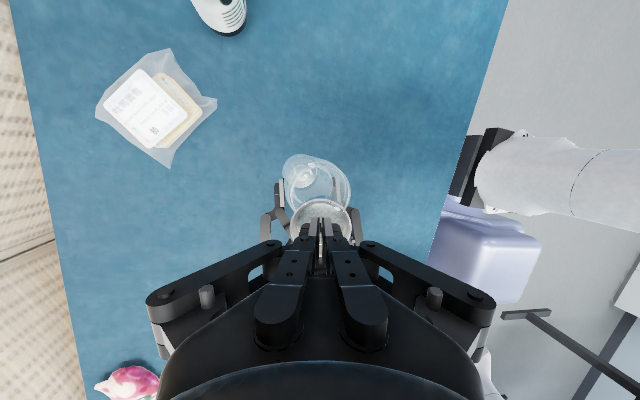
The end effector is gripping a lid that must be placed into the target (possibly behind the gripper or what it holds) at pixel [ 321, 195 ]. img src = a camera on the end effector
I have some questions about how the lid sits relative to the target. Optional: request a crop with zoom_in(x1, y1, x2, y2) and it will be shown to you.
zoom_in(240, 120, 380, 260)
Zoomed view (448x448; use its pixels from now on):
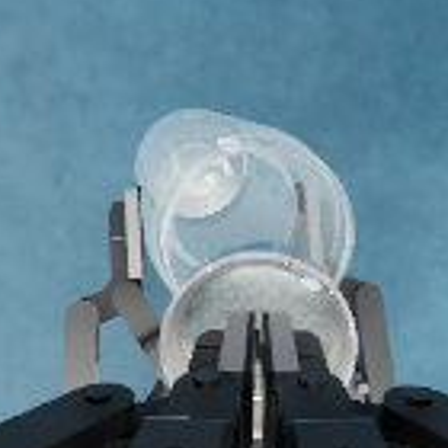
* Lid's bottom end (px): (258, 319)
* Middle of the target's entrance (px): (259, 241)
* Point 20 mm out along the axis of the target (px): (274, 258)
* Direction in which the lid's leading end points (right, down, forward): [0.01, -0.25, 0.97]
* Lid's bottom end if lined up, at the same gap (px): (270, 254)
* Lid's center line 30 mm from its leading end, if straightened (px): (283, 363)
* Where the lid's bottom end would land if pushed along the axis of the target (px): (248, 302)

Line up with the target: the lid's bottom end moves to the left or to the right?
Right

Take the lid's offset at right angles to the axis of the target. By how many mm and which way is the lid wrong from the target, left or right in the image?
3.5 mm left

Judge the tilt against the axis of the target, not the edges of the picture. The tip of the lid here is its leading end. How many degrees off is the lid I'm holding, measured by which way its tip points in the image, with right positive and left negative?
12°

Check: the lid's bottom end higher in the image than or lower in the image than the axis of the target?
Lower

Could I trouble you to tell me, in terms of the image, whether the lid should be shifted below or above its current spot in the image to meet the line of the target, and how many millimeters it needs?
Above, 19.5 mm

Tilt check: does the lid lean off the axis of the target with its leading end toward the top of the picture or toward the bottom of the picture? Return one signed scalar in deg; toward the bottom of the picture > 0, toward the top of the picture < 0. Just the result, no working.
1
